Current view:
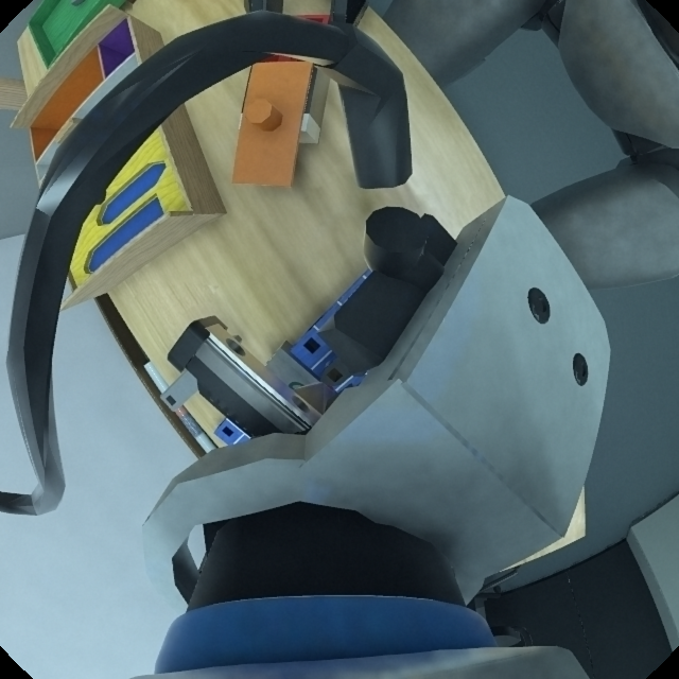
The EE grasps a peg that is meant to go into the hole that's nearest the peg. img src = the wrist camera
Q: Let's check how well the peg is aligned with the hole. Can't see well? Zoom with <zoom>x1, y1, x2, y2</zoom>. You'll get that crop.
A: <zoom>300, 330, 410, 440</zoom>
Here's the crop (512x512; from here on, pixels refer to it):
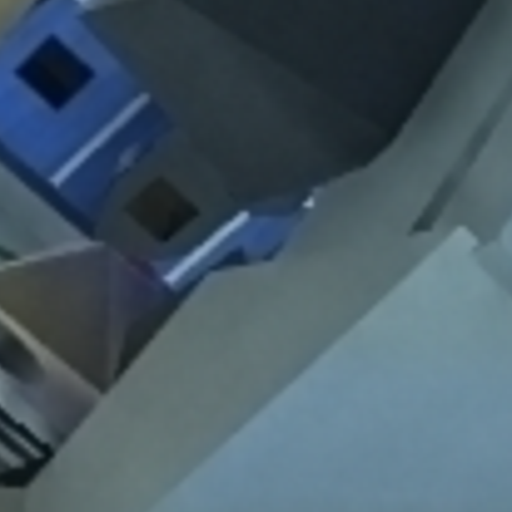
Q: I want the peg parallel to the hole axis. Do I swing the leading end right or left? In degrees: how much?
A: Hard to tell from this view: probably between 15° left and 35° right. I'd look again from closer, or from another side.
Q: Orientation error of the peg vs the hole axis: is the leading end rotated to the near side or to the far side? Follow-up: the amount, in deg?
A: Unclear from this view: probably between 21° to the near side and 29° to the far side. A closer look or another angle would help.
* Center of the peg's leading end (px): (136, 271)
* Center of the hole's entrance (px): (161, 210)
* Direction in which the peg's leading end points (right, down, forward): [0.08, -0.30, 0.95]
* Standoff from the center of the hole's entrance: 20.3 mm
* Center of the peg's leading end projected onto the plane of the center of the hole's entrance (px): (161, 193)
